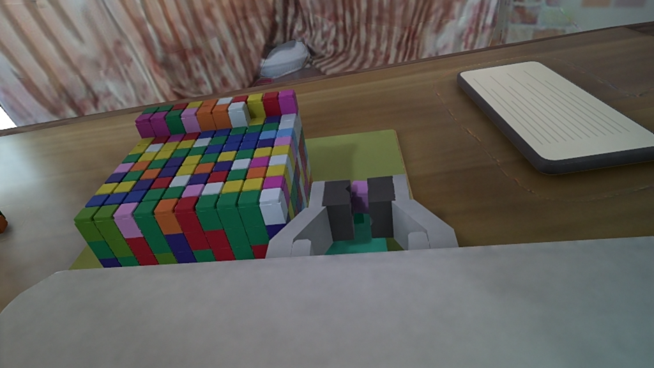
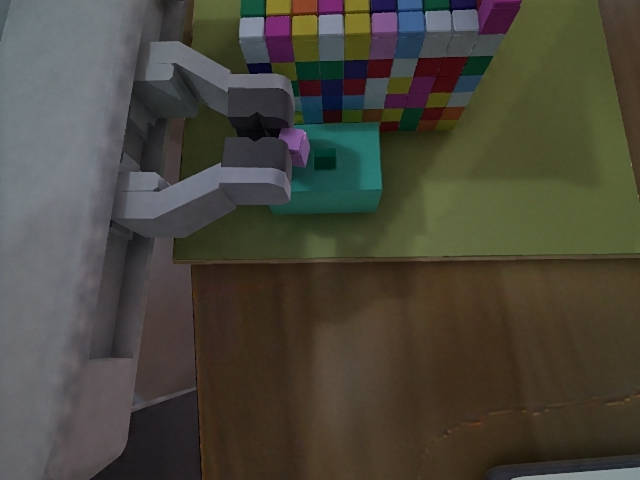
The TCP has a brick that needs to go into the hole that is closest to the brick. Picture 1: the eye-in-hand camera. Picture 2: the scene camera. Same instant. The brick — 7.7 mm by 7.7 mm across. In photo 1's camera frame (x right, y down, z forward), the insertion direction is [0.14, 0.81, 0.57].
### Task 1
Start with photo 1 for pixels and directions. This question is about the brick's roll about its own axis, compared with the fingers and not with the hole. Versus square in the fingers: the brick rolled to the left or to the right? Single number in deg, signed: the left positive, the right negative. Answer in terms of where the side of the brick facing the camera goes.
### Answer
9

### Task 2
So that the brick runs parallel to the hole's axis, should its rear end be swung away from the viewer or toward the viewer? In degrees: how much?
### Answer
away, 4°

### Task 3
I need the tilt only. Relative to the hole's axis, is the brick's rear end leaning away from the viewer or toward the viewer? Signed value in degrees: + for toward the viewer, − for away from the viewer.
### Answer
4

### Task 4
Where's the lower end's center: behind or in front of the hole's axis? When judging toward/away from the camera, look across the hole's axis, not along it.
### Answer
in front

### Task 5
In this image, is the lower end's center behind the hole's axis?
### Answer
no

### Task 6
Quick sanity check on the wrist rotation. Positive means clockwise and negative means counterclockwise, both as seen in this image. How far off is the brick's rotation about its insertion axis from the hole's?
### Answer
12°

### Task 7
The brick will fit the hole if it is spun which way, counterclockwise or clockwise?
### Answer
counterclockwise

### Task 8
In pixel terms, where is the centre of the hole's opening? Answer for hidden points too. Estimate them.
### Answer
[354, 218]

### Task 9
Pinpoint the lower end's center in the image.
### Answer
[363, 207]

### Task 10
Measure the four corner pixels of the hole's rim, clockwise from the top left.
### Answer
[344, 213], [363, 211], [364, 223], [345, 225]

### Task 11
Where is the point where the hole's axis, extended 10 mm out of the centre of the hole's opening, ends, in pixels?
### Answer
[352, 200]

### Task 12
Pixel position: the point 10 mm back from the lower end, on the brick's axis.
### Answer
[361, 189]

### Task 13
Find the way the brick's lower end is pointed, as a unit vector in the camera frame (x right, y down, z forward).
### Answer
[0.15, 0.76, 0.63]

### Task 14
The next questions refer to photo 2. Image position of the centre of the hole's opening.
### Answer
[324, 158]

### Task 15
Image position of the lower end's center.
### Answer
[296, 155]

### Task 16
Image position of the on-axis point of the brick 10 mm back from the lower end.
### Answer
[290, 141]

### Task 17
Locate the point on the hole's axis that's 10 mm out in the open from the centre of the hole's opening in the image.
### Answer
[323, 146]

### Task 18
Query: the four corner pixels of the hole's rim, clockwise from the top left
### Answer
[312, 148], [335, 148], [336, 169], [313, 170]

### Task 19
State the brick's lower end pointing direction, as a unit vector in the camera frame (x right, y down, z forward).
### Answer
[0.12, 0.25, 0.96]

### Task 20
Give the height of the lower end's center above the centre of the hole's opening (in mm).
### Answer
12.8 mm

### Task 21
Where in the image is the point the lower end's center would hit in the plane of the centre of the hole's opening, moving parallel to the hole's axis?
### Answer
[300, 171]

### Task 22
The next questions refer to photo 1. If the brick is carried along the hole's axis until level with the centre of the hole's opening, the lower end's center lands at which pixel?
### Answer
[365, 230]
